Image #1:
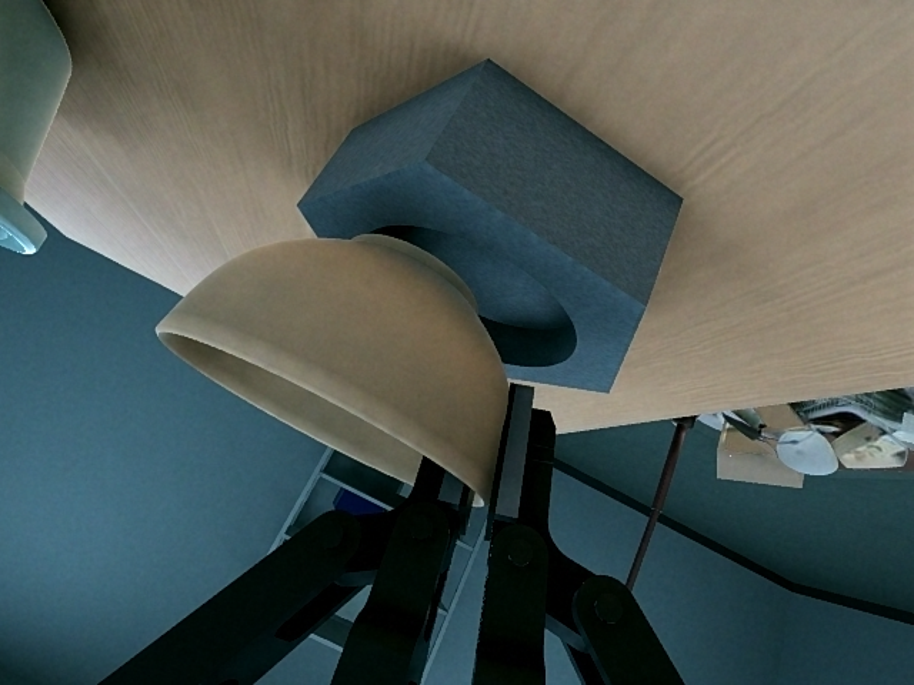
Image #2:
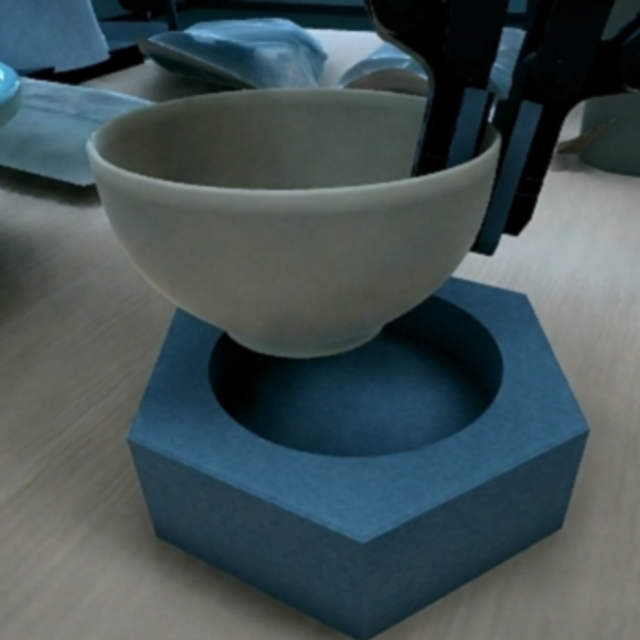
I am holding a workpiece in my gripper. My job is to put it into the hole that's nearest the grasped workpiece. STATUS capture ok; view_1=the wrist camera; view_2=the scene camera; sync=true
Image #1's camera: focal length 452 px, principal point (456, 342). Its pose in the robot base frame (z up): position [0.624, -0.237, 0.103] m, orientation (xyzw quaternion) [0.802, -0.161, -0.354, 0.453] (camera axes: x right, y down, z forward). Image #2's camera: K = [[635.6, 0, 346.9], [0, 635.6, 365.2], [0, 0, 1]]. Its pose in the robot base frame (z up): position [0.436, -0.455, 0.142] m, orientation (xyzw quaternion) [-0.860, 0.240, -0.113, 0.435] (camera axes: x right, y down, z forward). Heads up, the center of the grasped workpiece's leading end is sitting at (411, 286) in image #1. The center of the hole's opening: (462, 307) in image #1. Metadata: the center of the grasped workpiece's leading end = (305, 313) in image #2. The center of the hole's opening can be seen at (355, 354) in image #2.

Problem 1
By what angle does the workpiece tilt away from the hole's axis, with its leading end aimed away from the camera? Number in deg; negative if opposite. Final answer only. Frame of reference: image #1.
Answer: 3

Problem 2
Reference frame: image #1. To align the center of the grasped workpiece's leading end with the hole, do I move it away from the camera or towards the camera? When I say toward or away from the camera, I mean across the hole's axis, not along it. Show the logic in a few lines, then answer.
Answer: Image #1: leading end at (411, 286), hole at (462, 307)
Image #2: leading end at (305, 313), hole at (355, 354)
Let g be the gap along the axis, d the offset away from image #1's camera, and s the offset to the right in image #1
s ≈ -18.9 mm
In image #1 it looks 1.5 mm out along the axis: 0.91 g + 0.41 d + 0.03 s = 1.5
In image #2 it looks 12.2 mm out along the axis: 0.81 g - 0.53 d - 0.23 s = 12.2
Solving: g = 5.3 mm, d = -6.7 mm
So: Away

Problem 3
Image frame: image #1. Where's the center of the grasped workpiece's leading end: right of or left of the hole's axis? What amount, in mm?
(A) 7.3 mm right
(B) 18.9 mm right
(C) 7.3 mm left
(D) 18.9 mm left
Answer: D
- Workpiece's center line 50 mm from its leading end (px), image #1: (332, 420)
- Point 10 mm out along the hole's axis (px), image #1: (450, 331)
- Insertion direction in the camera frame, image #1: [0.42, -0.84, 0.34]
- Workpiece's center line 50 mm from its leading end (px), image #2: (297, 138)
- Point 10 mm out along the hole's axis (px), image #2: (355, 324)
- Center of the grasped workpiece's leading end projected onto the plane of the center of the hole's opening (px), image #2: (306, 328)
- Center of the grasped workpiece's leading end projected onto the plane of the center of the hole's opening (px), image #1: (418, 273)
